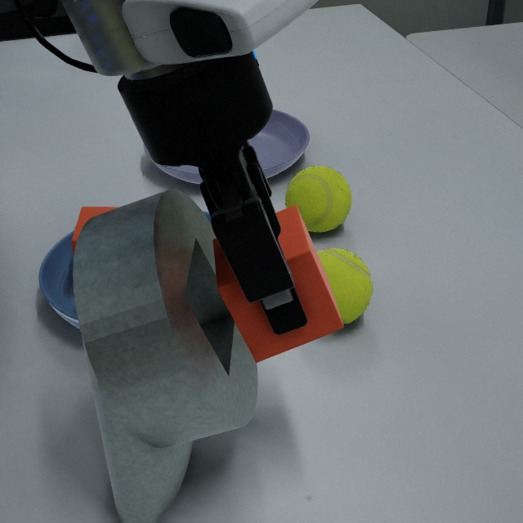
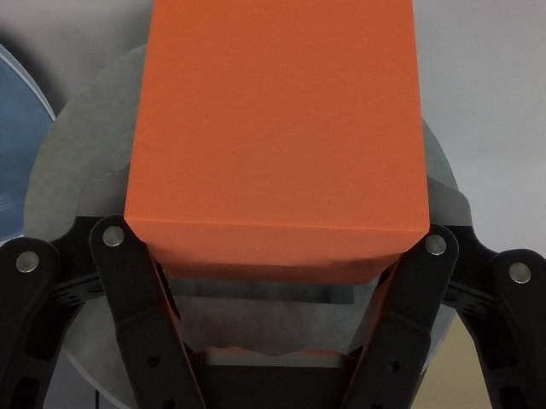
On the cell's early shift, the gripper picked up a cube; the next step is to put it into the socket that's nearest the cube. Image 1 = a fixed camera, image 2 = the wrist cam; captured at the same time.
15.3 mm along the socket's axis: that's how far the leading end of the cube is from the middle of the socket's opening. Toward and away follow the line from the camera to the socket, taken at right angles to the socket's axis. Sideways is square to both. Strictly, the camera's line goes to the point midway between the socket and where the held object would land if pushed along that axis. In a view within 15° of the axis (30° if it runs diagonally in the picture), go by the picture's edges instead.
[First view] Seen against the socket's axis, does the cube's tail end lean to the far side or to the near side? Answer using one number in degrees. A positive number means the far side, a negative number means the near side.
7
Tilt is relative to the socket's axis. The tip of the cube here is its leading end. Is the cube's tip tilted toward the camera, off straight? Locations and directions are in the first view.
Yes.
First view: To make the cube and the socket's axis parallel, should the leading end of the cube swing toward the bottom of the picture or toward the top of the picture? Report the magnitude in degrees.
4 degrees up
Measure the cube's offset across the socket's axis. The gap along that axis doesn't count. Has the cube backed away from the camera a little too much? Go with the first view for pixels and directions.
No
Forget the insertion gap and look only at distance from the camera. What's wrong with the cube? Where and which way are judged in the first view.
Too close to the camera.
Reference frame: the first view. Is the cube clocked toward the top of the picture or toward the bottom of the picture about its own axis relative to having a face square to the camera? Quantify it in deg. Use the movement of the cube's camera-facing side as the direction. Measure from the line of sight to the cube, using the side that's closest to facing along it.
31 degrees down
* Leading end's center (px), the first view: (233, 300)
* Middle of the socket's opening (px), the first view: (211, 305)
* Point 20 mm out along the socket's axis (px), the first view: (240, 296)
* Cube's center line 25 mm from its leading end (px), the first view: (269, 285)
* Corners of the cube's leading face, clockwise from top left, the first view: (212, 239), (248, 309), (256, 363), (216, 288)
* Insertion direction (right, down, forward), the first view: [-0.93, 0.30, 0.23]
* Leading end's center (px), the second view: (272, 191)
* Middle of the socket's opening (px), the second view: (261, 206)
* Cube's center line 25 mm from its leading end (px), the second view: (275, 158)
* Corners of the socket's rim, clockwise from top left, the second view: (175, 114), (349, 133), (354, 305), (156, 294)
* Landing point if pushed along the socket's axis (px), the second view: (265, 206)
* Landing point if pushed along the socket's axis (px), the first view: (211, 306)
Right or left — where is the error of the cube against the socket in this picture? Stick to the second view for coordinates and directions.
Right
